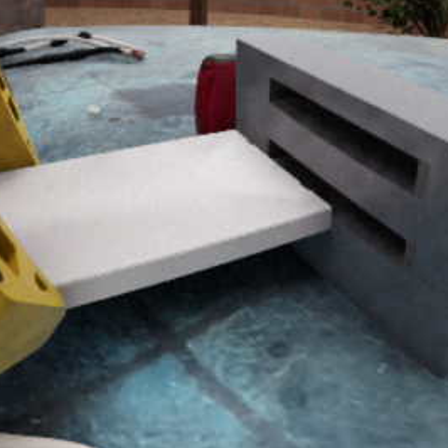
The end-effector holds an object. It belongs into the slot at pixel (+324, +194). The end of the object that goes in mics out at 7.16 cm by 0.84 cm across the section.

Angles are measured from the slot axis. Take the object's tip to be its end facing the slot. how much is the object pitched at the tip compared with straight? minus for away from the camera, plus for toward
-2°
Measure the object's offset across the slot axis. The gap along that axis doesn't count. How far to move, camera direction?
29 mm toward the camera.
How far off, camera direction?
29 mm too far from the camera.
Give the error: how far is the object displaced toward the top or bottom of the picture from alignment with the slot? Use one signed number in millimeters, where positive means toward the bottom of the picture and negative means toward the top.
-12 mm
